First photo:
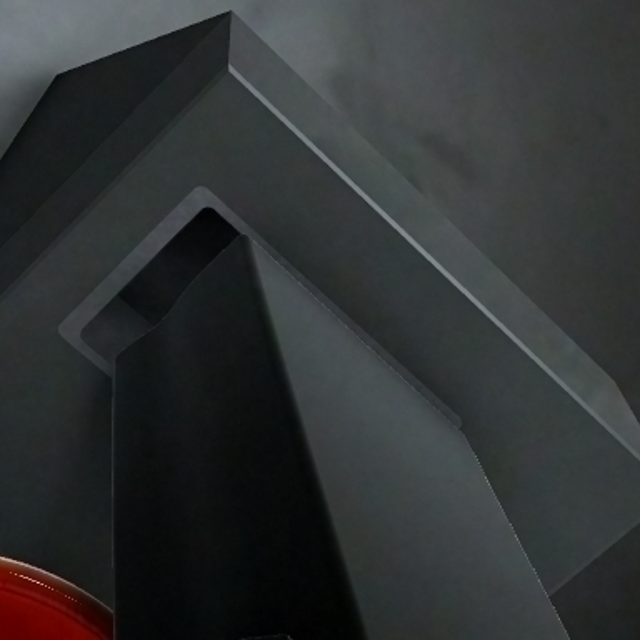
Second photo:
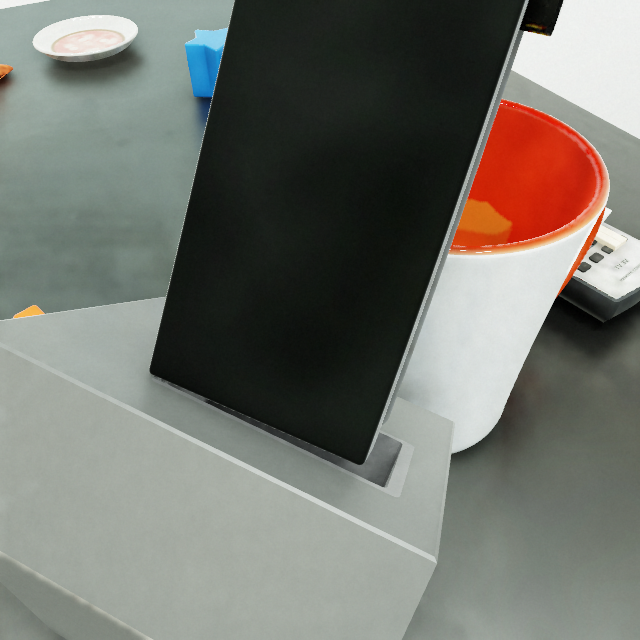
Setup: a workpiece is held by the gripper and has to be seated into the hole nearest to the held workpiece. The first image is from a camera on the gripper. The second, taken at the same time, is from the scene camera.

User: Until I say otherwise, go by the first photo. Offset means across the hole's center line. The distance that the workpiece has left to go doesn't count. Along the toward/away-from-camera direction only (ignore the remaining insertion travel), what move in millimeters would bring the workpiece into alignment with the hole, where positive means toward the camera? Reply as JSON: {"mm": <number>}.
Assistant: {"mm": 2.8}
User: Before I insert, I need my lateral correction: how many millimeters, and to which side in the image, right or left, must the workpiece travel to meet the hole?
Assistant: 4.5 mm, left
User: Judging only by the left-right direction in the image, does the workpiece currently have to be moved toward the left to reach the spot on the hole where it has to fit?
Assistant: Yes
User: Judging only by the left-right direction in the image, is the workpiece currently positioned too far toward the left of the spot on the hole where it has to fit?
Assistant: No
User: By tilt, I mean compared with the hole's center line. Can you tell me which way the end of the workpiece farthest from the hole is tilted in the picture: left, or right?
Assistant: Right
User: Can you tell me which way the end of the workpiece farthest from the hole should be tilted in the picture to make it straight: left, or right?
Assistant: Left
